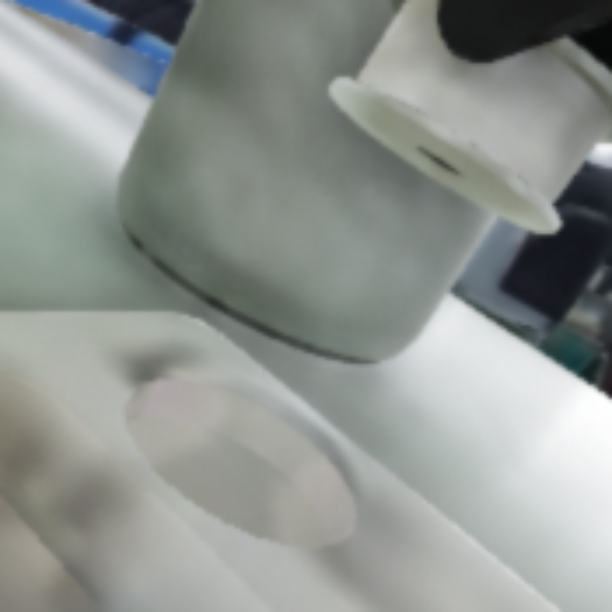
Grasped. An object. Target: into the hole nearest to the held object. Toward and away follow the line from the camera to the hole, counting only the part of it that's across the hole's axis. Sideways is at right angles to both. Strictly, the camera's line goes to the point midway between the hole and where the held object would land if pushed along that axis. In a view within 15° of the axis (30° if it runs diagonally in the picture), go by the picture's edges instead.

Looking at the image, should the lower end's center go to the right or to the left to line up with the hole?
left
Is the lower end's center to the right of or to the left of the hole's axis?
right
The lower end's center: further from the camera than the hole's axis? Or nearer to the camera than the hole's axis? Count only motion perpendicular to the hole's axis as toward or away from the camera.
further
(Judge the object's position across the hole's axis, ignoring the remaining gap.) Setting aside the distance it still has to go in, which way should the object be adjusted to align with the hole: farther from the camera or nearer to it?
Nearer
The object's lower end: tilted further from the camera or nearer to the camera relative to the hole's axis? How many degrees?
9° nearer
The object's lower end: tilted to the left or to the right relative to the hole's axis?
left
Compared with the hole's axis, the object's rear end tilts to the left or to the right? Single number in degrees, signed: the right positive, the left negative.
3
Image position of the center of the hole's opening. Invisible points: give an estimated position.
(242, 455)
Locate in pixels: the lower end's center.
(438, 163)
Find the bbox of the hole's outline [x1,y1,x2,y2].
[124, 379, 356, 548]
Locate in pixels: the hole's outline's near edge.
(205, 513)
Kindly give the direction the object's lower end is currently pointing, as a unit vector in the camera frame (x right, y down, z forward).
[-0.52, 0.79, 0.33]
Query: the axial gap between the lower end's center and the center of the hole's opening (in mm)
33
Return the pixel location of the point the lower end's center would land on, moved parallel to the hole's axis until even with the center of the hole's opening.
(273, 430)
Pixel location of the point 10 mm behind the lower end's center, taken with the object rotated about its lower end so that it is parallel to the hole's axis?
(502, 59)
